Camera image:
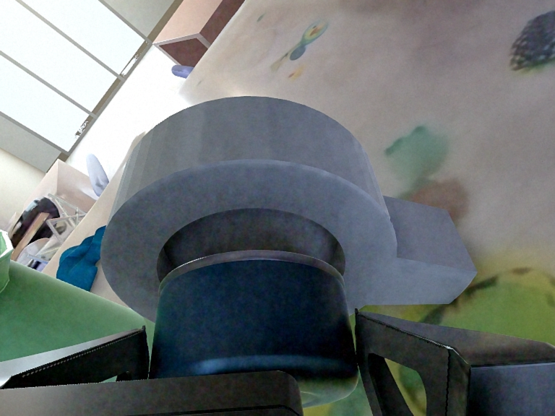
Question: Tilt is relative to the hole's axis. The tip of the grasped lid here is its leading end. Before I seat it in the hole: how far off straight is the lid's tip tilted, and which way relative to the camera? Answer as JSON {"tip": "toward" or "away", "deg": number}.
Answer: {"tip": "toward", "deg": 12}
